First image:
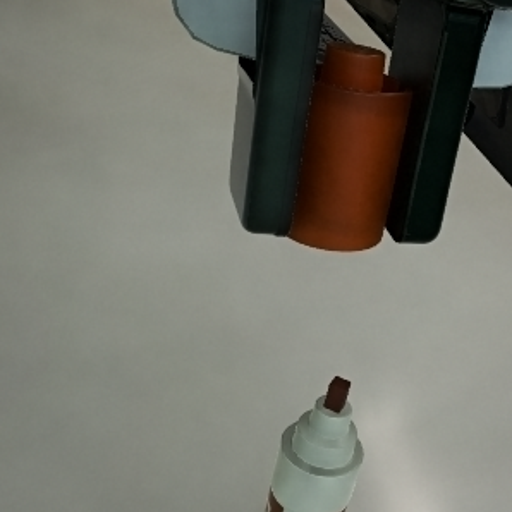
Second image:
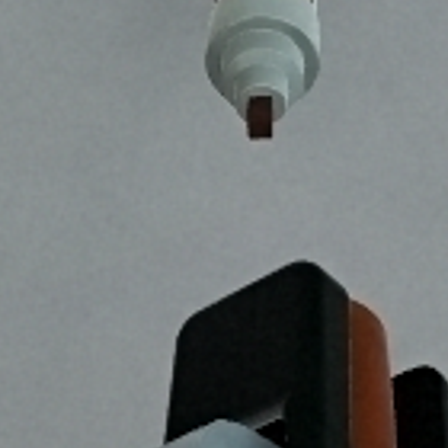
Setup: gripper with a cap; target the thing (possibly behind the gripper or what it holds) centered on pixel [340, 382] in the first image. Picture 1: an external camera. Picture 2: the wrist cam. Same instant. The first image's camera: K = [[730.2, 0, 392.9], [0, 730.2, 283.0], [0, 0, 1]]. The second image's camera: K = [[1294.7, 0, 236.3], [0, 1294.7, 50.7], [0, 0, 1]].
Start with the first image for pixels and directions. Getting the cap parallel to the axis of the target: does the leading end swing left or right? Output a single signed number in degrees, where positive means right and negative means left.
-5
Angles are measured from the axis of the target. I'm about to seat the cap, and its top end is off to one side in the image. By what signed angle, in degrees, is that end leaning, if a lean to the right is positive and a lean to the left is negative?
-5°
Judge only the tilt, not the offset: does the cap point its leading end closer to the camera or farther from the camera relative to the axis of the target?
Closer
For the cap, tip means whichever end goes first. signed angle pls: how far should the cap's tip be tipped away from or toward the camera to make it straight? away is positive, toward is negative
+3°
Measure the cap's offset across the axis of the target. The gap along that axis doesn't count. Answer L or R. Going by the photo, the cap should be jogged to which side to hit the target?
R
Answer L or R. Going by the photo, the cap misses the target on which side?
L
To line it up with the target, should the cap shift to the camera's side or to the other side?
the other side
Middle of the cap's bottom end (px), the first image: (329,230)
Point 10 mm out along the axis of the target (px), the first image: (352,341)
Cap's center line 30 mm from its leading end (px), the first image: (356,49)
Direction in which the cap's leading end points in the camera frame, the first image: [-0.17, 0.89, 0.43]
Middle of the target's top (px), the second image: (260,130)
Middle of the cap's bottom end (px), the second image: (314,338)
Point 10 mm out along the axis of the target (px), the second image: (258,173)
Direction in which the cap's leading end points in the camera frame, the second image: [0.06, -0.63, 0.78]
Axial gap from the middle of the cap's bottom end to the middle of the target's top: 34.0 mm
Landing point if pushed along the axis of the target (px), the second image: (311,169)
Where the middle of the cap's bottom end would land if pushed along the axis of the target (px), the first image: (291,386)
